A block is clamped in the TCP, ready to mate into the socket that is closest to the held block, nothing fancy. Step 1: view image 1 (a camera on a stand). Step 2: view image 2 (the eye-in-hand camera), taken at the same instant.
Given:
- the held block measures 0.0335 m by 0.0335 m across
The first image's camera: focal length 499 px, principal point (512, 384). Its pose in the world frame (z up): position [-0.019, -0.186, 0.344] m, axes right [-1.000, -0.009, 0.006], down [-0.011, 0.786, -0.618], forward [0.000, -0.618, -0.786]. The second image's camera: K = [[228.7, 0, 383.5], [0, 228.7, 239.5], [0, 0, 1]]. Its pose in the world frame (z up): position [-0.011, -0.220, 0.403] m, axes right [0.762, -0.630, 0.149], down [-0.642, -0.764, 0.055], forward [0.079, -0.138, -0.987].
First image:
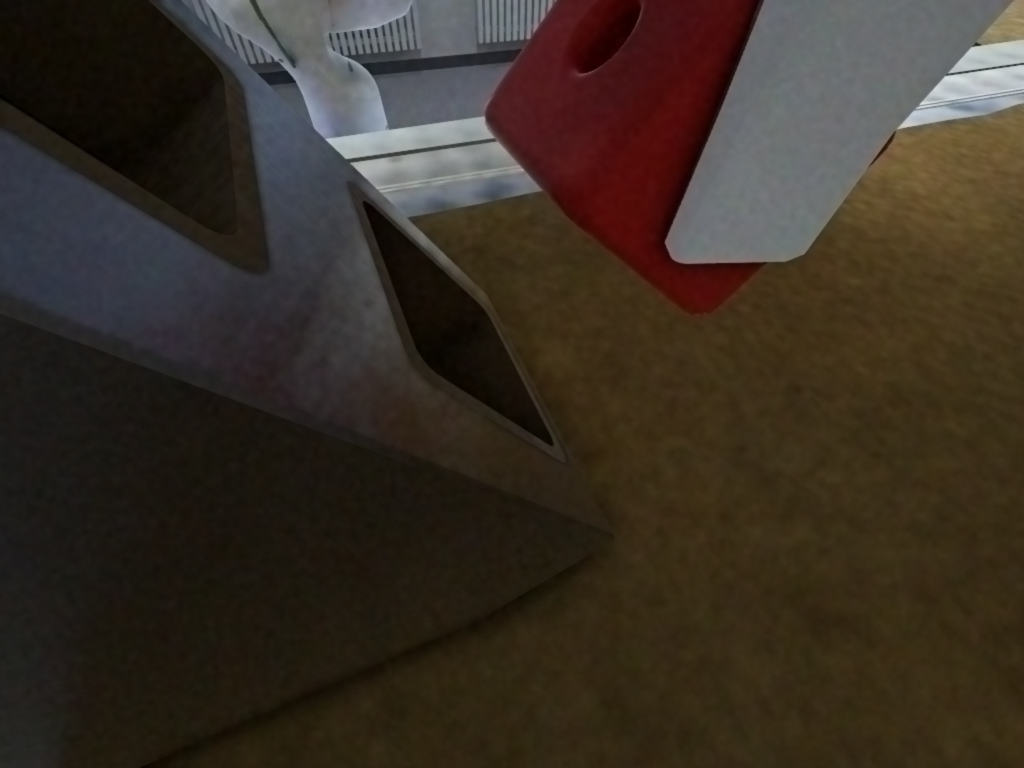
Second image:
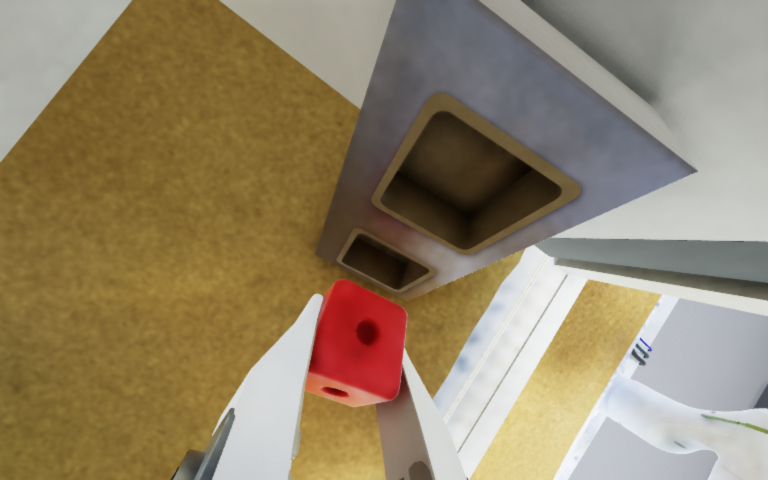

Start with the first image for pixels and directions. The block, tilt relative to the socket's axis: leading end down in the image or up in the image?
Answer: Down
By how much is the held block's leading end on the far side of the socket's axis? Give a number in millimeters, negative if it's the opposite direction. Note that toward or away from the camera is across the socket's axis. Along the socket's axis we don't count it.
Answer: -6.8
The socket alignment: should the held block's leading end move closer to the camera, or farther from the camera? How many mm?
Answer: 6.8 mm farther
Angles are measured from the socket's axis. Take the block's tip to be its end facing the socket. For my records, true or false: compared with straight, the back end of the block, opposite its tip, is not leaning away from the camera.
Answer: True
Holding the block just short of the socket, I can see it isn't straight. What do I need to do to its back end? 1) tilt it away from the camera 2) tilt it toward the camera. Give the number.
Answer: 1
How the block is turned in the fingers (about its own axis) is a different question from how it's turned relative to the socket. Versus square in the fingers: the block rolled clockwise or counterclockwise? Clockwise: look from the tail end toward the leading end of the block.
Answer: Counterclockwise
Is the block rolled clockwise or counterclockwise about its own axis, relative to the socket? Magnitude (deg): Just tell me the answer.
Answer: 5° clockwise
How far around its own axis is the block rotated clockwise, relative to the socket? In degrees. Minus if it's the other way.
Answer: 5
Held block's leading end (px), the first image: (587, 223)
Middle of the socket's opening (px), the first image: (463, 328)
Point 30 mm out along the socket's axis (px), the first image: (608, 217)
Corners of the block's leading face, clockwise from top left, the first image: (472, 116), (599, 225), (701, 329), (564, 218)
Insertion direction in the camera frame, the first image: [-0.79, 0.57, 0.23]
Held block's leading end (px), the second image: (359, 306)
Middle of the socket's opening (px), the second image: (381, 265)
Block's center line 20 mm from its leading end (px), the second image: (346, 351)
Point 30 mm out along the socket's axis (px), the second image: (360, 319)
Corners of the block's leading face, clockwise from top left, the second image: (340, 273), (409, 307), (372, 330), (314, 305)
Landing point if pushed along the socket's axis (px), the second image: (378, 258)
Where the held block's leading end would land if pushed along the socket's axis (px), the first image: (451, 328)
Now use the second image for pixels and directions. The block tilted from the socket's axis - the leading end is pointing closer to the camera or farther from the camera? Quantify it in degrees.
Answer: 13° farther
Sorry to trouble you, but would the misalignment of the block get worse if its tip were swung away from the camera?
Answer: Yes
